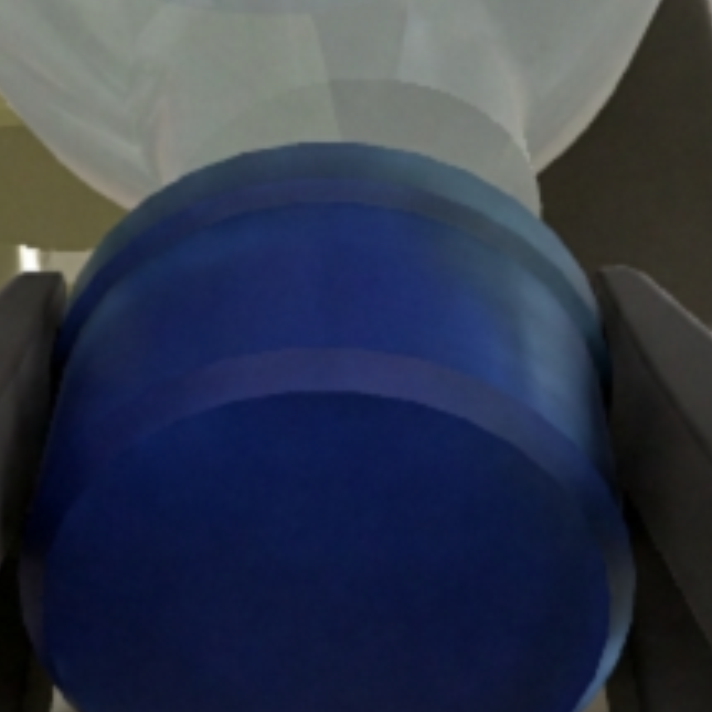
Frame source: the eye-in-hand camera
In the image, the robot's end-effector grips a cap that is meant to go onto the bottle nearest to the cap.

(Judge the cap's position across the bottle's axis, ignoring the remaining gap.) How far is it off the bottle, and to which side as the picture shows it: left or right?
2.6 mm to the left
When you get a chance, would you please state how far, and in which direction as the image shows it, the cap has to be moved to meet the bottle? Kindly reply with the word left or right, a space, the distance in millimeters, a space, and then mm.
right 2.6 mm
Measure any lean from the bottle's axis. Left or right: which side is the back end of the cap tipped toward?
Left
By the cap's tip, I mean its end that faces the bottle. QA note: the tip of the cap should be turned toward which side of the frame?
Left
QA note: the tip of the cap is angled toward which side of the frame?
Right
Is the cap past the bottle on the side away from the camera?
Yes
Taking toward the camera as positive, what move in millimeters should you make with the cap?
2.5 mm
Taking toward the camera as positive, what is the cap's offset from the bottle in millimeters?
-2.5 mm
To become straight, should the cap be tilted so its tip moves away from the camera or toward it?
It should be tilted so its tip moves toward the camera.
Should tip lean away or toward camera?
toward
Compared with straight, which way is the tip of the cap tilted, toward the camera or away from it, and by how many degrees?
Away from the camera, 8°
